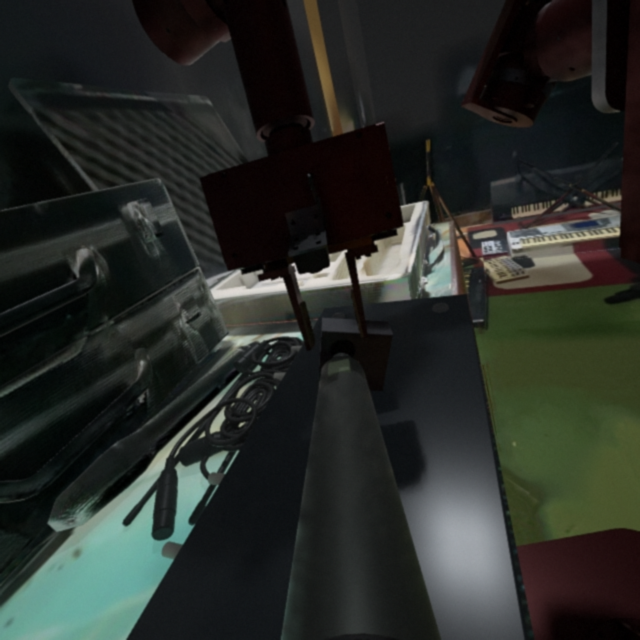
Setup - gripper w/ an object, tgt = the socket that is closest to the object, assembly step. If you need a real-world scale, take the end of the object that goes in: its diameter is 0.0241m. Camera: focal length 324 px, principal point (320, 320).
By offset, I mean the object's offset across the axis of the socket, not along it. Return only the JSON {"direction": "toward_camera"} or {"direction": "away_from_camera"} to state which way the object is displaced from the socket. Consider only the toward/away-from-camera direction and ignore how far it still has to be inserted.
{"direction": "away_from_camera"}
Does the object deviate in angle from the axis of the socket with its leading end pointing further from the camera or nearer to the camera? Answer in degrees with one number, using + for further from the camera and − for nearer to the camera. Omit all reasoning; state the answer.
16
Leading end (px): (341, 364)
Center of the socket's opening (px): (342, 350)
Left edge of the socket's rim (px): (329, 352)
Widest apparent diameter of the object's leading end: 24 px
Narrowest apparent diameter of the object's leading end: 23 px
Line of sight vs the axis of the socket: 33°
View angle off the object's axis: 19°
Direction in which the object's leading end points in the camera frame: [0.04, -0.20, 0.98]
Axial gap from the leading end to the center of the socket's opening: 13.3 mm
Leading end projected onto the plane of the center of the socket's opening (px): (341, 356)
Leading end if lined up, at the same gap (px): (343, 358)
